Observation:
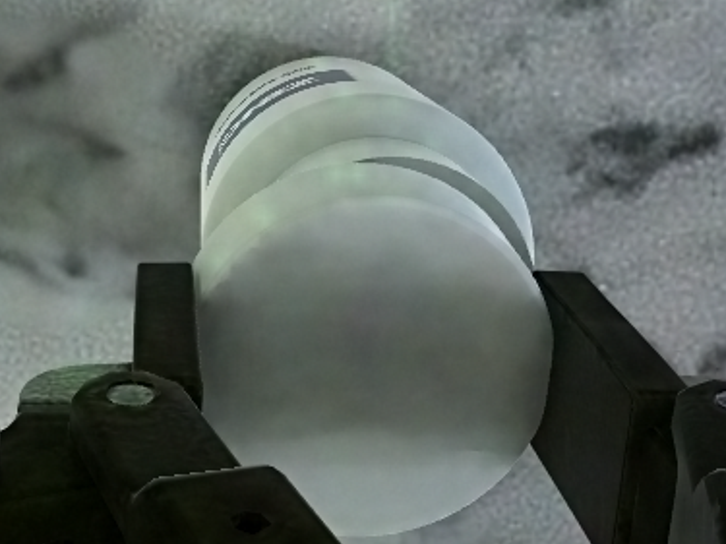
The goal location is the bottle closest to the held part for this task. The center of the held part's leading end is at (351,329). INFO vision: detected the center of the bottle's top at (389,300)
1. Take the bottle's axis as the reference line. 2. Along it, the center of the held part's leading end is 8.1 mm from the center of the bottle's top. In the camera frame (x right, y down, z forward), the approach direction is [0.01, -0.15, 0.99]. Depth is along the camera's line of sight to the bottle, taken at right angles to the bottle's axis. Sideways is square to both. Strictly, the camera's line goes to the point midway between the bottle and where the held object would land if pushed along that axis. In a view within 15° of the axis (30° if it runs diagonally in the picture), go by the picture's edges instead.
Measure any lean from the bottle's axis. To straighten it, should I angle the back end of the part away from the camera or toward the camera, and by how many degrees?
Toward the camera, 7.8 degrees
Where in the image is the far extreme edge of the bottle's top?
(449,426)
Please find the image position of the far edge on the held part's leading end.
(419,469)
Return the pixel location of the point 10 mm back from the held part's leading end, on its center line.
(364,363)
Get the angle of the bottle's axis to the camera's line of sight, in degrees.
18.0
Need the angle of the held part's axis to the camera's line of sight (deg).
26.4
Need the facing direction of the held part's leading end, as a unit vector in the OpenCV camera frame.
[-0.04, -0.28, 0.96]
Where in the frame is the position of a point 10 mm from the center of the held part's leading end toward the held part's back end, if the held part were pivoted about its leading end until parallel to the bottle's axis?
(361,353)
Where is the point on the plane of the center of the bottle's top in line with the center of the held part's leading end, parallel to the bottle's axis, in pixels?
(344,312)
